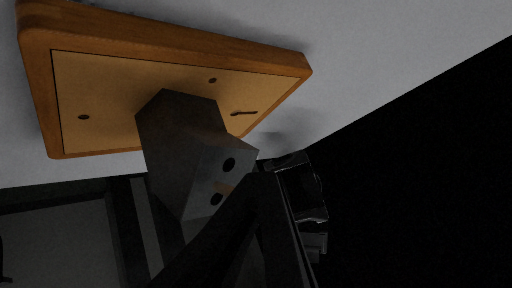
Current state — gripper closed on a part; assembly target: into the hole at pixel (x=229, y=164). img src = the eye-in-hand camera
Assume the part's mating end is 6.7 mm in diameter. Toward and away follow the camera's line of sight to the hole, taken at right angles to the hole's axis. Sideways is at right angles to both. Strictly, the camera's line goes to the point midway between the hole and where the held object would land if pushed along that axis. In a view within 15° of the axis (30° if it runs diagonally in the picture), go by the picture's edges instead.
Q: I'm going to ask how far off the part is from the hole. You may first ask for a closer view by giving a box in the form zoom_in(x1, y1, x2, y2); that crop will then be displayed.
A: zoom_in(160, 130, 260, 230)
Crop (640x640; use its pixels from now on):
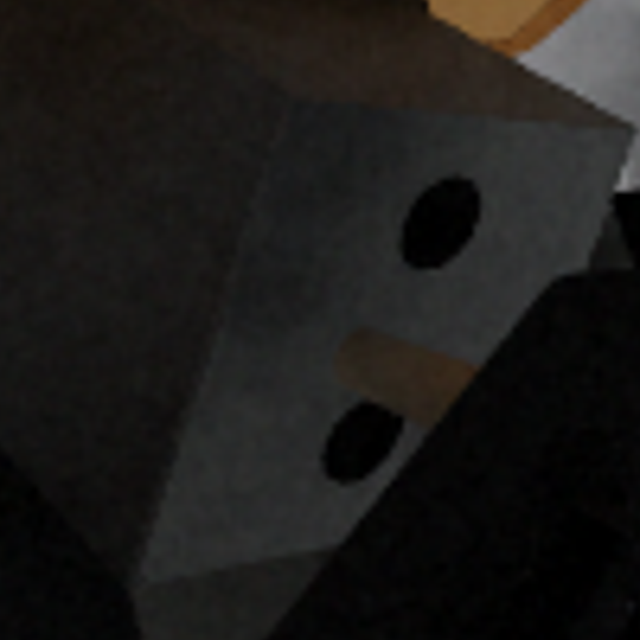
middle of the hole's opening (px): (441, 223)
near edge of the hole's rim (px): (415, 201)
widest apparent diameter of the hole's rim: 106 px
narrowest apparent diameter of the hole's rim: 67 px
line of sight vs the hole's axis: 50 deg
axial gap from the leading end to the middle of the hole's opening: 6 mm
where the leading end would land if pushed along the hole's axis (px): (310, 320)
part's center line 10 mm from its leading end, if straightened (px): (436, 421)
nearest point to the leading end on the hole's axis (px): (488, 255)
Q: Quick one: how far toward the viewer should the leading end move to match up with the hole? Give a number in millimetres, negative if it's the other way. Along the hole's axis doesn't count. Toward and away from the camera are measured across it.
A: -6
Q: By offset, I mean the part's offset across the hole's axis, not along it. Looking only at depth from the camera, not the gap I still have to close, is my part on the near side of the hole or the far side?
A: It's on the near side.
